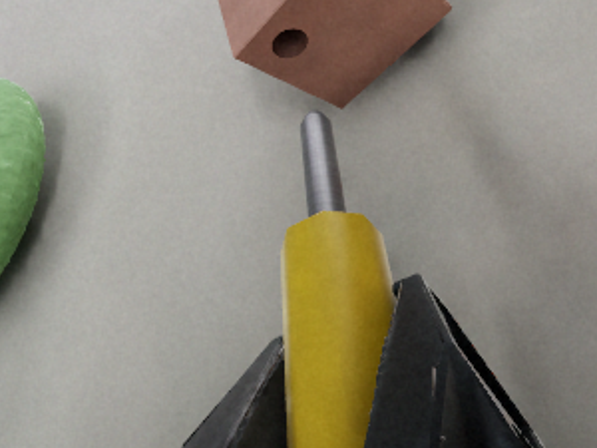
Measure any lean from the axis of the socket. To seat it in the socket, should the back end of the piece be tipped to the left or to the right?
right
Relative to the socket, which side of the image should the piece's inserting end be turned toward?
Left
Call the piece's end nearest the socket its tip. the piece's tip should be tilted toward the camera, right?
yes
